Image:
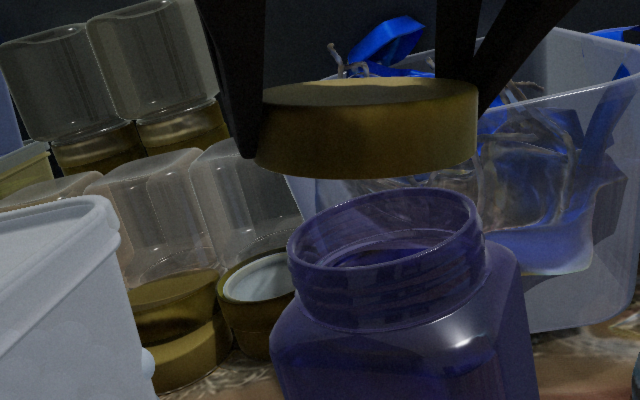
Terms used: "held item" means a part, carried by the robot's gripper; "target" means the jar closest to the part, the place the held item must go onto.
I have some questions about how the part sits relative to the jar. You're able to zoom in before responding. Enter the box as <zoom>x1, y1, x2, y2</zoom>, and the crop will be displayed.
<zoom>170, 0, 520, 350</zoom>
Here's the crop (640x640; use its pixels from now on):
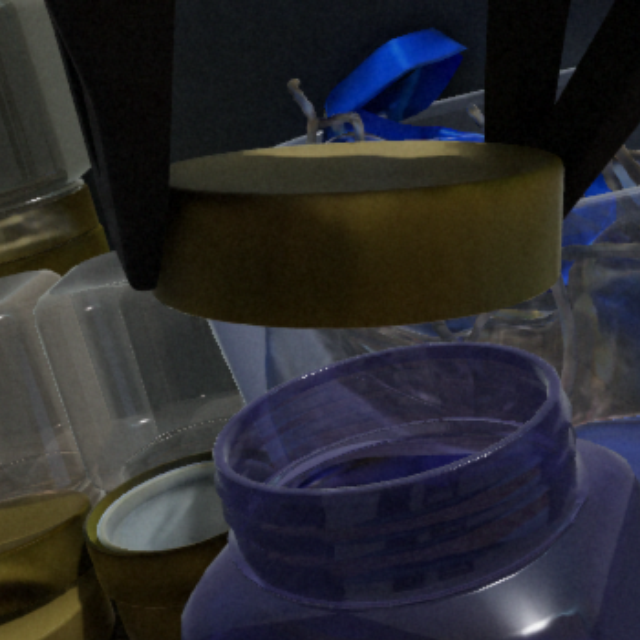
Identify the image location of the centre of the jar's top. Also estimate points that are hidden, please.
[380, 407]
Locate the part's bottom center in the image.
[351, 273]
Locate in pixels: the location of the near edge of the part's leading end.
[365, 328]
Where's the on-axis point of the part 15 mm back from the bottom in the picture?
[348, 166]
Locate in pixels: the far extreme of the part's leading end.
[341, 235]
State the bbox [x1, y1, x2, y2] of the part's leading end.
[149, 234, 559, 329]
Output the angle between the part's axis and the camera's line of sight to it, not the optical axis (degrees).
77 deg
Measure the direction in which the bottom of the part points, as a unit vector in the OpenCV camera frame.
[0.05, 0.95, 0.31]
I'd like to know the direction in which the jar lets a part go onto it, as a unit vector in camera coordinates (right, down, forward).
[0.25, 0.92, 0.31]
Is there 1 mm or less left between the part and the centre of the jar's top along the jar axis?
no
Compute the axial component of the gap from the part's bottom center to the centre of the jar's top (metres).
0.021 m
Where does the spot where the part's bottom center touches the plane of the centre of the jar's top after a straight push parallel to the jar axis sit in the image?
[382, 405]
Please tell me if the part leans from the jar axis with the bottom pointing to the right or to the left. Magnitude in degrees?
left, 11 deg
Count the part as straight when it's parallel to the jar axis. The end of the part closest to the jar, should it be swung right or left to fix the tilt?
It should be swung right.
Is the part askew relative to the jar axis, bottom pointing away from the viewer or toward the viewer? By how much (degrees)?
toward, 1 deg
